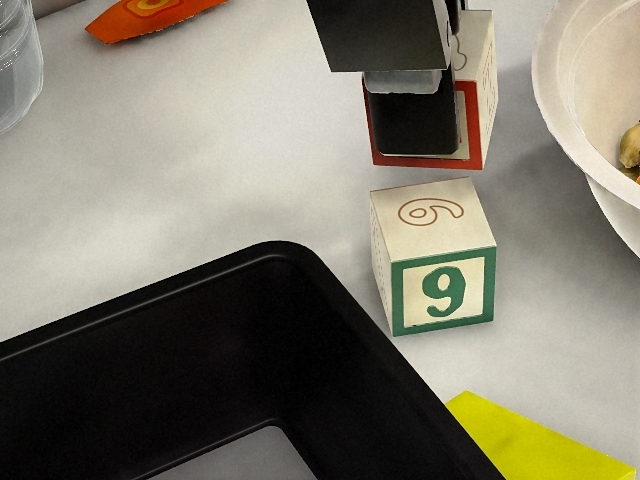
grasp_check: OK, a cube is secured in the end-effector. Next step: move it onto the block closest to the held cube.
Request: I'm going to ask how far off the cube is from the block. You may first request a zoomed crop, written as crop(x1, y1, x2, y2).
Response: crop(270, 40, 560, 330)
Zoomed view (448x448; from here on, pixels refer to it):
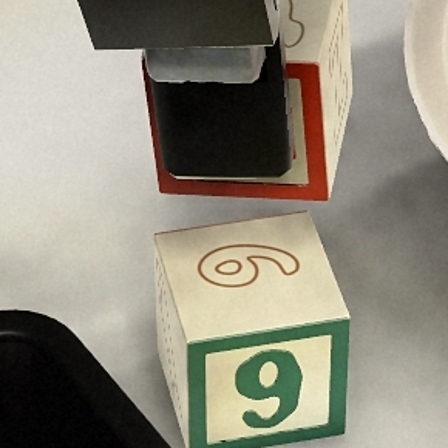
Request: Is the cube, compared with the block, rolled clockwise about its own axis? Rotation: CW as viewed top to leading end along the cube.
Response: yes
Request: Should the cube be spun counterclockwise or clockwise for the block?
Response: Counterclockwise
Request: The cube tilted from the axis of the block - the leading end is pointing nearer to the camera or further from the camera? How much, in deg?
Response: 1° further
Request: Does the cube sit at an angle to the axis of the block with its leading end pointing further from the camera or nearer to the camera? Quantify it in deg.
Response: 1° further
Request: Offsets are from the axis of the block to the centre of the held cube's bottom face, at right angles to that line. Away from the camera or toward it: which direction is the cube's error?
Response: Away from the camera.
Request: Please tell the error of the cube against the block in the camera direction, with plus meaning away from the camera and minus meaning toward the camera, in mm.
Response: +7.2 mm
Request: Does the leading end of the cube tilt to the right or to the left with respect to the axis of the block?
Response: right
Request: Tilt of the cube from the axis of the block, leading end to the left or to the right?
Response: right
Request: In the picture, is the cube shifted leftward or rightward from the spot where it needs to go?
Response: It's shifted rightward.
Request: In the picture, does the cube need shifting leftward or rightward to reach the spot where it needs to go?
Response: It needs shifting leftward.
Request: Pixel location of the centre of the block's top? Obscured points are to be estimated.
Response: (249, 274)
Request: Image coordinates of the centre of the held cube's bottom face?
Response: (257, 141)
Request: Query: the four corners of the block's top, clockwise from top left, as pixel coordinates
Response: (151, 232), (309, 208), (352, 318), (185, 344)
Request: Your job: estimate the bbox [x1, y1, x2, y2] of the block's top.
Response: [151, 208, 352, 344]
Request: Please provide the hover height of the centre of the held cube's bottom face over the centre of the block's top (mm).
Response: 24.7
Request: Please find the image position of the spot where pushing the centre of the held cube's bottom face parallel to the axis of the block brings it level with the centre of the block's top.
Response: (257, 247)
